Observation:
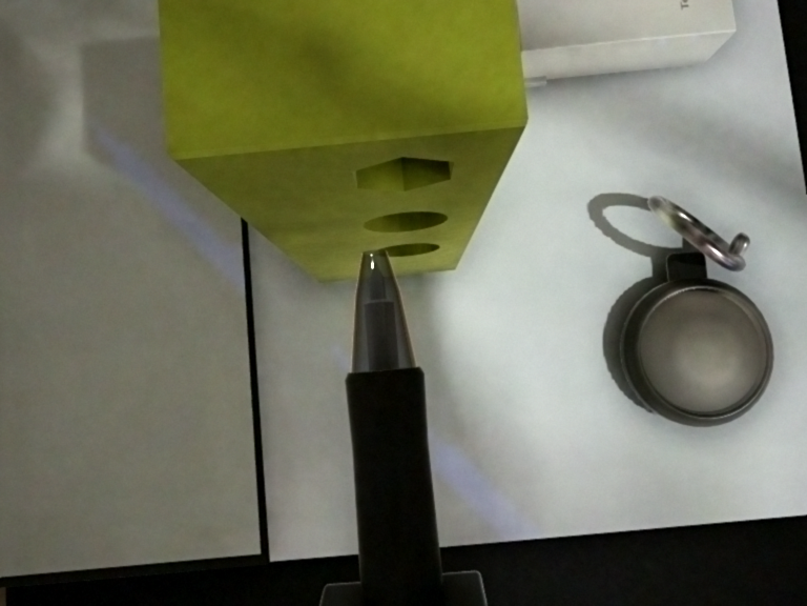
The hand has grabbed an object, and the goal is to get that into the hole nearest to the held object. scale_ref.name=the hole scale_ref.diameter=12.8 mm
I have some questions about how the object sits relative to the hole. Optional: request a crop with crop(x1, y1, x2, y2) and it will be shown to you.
crop(130, 170, 530, 570)
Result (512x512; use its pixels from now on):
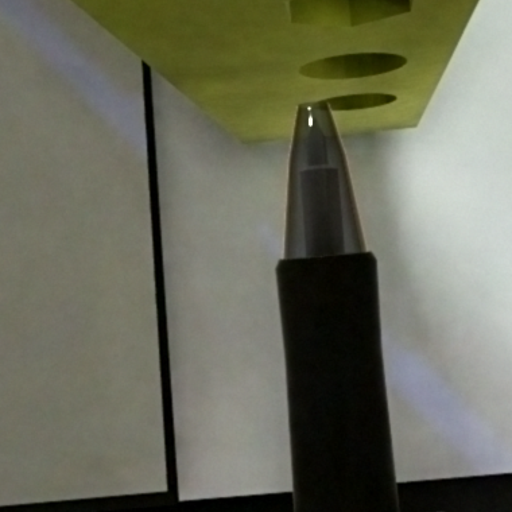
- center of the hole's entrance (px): (352, 66)
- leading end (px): (313, 104)
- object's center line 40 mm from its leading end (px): (343, 469)
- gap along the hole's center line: 4.8 mm
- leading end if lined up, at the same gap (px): (356, 106)
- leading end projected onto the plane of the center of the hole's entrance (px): (309, 63)
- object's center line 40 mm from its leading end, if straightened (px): (346, 469)
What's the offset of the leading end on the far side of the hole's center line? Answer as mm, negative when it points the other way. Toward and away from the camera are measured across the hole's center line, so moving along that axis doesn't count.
-3.8
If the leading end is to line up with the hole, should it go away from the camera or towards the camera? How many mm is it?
away, 3.8 mm
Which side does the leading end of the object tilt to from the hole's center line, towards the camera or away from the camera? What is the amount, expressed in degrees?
0°
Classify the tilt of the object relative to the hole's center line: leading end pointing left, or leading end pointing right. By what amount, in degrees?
0°
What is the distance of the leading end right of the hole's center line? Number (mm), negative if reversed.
-5.0
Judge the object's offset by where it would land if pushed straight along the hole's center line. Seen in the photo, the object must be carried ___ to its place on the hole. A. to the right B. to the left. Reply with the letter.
A
